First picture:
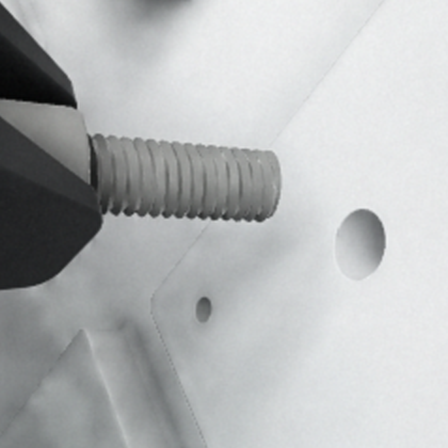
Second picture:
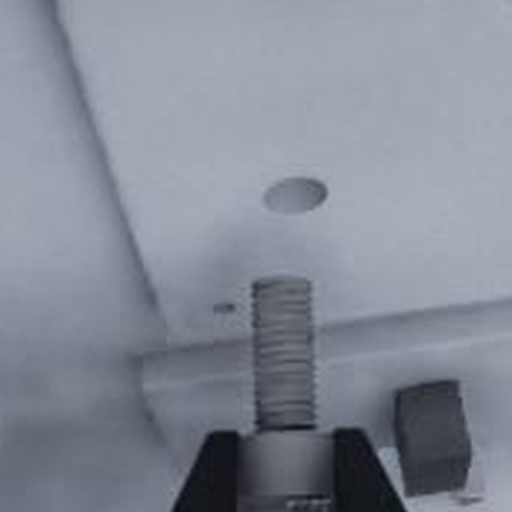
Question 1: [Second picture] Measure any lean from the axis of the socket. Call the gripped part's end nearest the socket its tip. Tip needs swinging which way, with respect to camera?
Away from the camera.
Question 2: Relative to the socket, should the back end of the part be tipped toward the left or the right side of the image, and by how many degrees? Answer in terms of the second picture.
Toward the right side, 7.2 degrees
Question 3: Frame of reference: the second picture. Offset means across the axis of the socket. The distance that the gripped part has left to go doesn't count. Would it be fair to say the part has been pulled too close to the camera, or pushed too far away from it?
pulled
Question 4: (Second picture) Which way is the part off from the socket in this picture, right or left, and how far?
Left, 3.6 mm
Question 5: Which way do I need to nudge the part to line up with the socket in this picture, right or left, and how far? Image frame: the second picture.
Right, 3.6 mm
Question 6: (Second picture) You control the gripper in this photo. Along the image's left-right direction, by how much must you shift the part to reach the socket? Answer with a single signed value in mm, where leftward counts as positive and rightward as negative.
-3.6 mm
